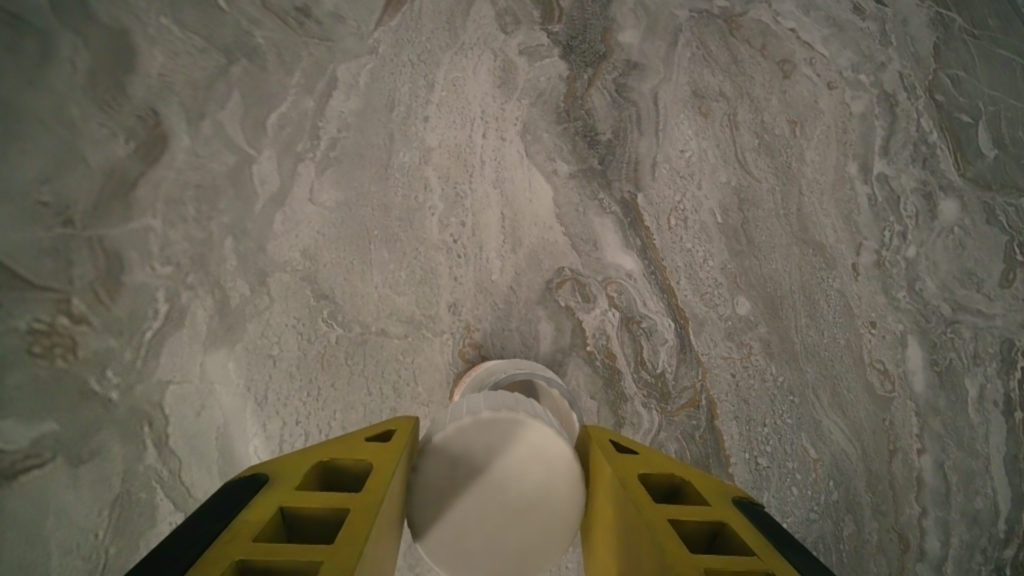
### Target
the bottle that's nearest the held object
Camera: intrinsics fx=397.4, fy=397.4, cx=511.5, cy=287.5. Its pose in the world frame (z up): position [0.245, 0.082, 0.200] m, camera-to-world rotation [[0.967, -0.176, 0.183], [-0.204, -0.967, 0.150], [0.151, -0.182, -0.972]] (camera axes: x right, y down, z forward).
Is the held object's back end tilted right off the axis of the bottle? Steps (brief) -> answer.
Leading end at x=494, y=469
10 mm back along its center line: x=496, y=488
If it were straight, that would be at x=498, y=480
The difference has a component of 2.3 px left
At about 4.22 px/mm, that's 2.3 / 4.22 = 0.5 mm
Its back end leans asin(0.5 / 10) = 3° that way, so its leading end points right
Answer: No
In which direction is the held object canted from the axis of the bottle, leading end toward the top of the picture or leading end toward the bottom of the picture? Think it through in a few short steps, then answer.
Leading end at x=494, y=469
10 mm back along its center line: x=496, y=488
If it were straight, that would be at x=498, y=480
The difference has a component of 8.6 px toward the bottom of the picture
At about 4.56 px/mm, that's 8.6 / 4.56 = 1.9 mm
Its back end leans asin(1.9 / 10) = 11° that way, so its leading end points toward the top of the picture
Answer: Up
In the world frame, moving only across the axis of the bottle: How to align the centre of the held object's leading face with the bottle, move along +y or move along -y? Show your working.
Move right ≈ 10.9 mm, along [0.98, -0.21, 0.00]
Move toward the bottom of the picture ≈ -6.7 mm, along [-0.21, -0.98, 0.00]
y: 10.9 × -0.21 + -6.7 × -0.98 = 4.3 mm
Answer: +y
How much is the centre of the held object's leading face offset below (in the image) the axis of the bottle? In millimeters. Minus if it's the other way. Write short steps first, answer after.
Leading end at x=494, y=469, bottle at x=527, y=434
Gap along the axis ≈ 10.2 mm
Pushed straight on, it lands at x=490, y=459
Its miss has a component of 24.4 px toward the bottom of the picture
Scale that way ≈ 3.66 px/mm
Offset = 24.4 / 3.66 = 6.7 mm
Answer: 6.7
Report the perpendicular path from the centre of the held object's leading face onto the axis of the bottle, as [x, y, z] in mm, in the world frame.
[12.0, 4.3, 0.0]
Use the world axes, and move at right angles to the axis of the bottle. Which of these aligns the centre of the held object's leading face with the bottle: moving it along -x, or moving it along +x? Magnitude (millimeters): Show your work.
Move right ≈ 10.9 mm, along [0.98, -0.21, 0.00]
Move toward the bottom of the picture ≈ -6.7 mm, along [-0.21, -0.98, 0.00]
x: 10.9 × 0.98 + -6.7 × -0.21 = 12.1 mm
Answer: 12.1 mm +x
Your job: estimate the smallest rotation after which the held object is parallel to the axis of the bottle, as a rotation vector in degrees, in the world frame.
[-10, 5, 0]
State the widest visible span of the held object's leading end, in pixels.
162
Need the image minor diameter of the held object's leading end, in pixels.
155
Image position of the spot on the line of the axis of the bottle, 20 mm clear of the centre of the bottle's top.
x=543, y=448
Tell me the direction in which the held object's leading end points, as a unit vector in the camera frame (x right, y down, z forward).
[-0.09, -0.01, 1.00]
